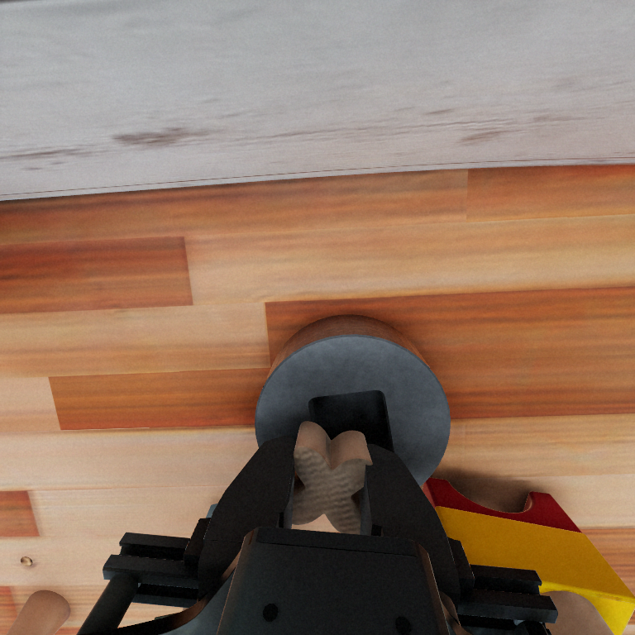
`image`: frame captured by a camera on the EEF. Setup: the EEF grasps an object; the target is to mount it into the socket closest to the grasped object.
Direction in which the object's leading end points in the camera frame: [0.03, -0.03, 1.00]
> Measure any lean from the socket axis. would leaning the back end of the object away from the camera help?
yes
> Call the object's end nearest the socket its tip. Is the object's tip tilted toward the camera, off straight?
No.
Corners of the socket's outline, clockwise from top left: (306,398), (384,387), (395,458), (320,468)
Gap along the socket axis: 3.2 mm
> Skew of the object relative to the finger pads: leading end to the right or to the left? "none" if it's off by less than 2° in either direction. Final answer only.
none
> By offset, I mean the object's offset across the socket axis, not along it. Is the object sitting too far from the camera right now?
Yes
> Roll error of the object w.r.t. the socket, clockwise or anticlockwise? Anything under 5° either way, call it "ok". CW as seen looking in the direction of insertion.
Clockwise
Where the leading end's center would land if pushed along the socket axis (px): (328,454)
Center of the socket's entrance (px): (351,428)
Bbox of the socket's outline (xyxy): [306, 387, 395, 468]
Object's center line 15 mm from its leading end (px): (328,477)
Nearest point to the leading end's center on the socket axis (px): (352,433)
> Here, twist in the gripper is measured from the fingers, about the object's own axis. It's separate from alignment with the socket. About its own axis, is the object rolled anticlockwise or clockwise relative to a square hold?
Clockwise
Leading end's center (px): (328,459)
